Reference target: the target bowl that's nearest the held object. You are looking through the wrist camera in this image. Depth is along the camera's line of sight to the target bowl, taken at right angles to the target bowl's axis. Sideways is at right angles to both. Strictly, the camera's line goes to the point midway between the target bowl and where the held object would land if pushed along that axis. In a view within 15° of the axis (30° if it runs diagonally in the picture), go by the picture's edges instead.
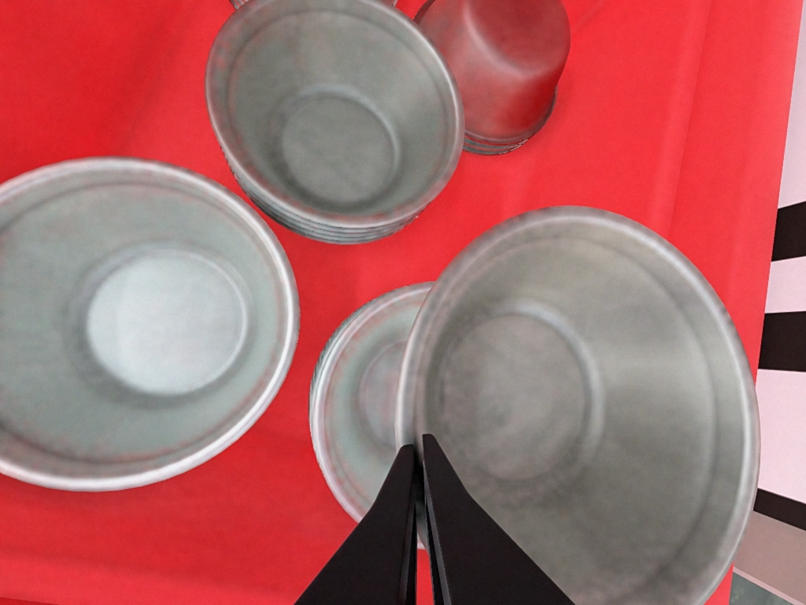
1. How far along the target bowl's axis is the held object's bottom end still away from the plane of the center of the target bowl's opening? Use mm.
36 mm

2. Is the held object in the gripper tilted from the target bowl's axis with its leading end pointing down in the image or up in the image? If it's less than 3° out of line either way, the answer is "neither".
neither

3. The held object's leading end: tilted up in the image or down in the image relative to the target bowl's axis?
Down

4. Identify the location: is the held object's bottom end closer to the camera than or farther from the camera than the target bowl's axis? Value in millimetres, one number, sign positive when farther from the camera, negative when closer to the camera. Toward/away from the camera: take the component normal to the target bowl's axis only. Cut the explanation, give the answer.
15

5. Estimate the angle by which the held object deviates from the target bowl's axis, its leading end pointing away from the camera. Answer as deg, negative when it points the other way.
1

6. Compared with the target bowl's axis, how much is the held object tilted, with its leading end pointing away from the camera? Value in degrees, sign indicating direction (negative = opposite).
1

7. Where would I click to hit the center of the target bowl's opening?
[448, 409]

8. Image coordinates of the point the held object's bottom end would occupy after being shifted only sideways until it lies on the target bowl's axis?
[477, 424]

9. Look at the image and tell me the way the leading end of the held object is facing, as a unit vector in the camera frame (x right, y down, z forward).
[-0.26, 0.14, 0.96]

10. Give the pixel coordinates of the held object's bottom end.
[515, 394]

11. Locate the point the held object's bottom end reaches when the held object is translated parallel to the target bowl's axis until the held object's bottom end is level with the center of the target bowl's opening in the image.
[480, 385]

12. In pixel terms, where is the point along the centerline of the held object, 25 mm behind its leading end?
[548, 400]
